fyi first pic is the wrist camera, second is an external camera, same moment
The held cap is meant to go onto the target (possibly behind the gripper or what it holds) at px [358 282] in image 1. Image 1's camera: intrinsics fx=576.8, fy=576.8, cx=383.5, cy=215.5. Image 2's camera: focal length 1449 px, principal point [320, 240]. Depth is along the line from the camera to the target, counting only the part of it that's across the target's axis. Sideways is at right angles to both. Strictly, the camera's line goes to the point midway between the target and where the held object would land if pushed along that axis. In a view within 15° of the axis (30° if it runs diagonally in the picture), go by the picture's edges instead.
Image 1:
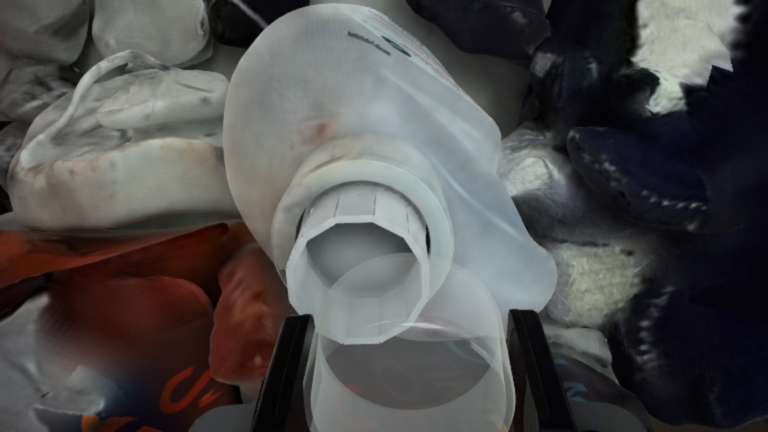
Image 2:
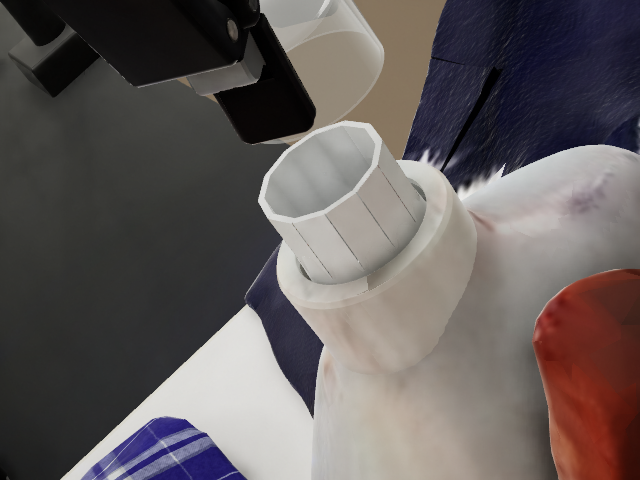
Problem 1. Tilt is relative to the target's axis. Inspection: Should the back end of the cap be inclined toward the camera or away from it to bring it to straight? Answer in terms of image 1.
The back end should be inclined 2.3° toward the camera.

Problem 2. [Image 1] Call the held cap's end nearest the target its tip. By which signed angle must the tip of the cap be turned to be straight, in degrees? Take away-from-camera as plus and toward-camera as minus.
+2.3°

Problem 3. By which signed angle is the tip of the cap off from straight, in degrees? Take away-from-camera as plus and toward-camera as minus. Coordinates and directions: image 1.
-2.3°

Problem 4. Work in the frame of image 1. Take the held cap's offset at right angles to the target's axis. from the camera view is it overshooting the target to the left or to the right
to the right

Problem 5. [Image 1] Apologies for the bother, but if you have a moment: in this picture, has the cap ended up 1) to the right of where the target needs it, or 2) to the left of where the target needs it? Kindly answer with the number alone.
1

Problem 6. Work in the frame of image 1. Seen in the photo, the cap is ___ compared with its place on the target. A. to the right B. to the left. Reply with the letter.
A

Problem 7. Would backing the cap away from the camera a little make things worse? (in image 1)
Yes

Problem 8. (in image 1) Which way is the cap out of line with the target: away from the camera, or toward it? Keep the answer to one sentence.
It is out of line away from the camera.

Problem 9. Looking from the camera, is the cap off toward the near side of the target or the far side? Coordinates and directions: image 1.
Far side
